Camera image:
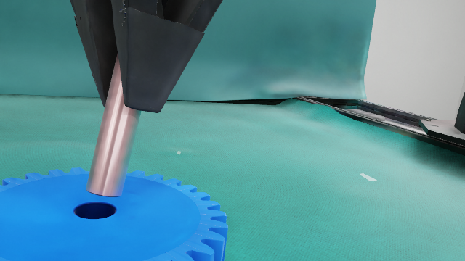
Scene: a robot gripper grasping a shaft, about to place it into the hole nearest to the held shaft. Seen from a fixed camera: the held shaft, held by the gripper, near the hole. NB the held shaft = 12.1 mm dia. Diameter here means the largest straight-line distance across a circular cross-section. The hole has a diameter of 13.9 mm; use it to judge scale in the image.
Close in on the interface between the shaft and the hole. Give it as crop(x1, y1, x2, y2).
crop(0, 70, 190, 260)
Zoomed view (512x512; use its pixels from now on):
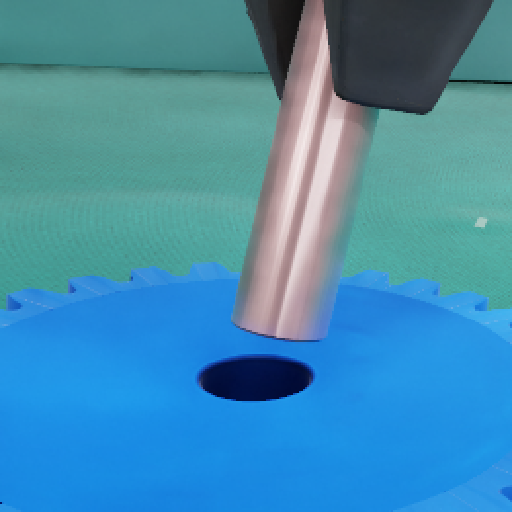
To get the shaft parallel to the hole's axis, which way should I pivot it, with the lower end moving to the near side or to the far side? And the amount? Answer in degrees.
Far side, 10 degrees
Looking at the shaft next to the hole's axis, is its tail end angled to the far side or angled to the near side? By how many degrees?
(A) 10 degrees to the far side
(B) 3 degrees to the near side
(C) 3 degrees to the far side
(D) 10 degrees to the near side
A
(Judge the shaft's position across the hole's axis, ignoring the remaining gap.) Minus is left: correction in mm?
-2.5 mm
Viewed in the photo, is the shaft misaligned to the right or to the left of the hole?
Right
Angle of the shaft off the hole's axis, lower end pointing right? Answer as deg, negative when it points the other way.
-10
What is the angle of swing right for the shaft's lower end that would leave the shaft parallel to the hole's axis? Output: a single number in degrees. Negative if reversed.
+10
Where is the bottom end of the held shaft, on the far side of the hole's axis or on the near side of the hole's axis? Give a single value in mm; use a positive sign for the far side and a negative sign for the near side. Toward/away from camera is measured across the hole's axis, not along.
-7.4
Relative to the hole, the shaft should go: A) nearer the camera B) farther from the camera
B
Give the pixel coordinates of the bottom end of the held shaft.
[278, 330]
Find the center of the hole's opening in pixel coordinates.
[256, 376]
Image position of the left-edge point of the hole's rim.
[201, 377]
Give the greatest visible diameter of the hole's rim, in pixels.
109 px
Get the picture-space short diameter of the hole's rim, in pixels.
43 px
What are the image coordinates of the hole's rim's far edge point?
[258, 355]
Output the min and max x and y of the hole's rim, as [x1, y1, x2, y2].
[201, 355, 310, 398]
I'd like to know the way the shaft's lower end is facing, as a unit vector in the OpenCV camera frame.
[-0.23, 0.97, 0.00]
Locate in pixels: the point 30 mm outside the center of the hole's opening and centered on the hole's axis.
[266, 161]
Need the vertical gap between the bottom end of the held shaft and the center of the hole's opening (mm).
9.7 mm
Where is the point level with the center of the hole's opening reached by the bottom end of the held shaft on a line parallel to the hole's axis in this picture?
[275, 400]
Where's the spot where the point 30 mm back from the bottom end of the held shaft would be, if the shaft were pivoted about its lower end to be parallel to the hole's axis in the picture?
[289, 100]
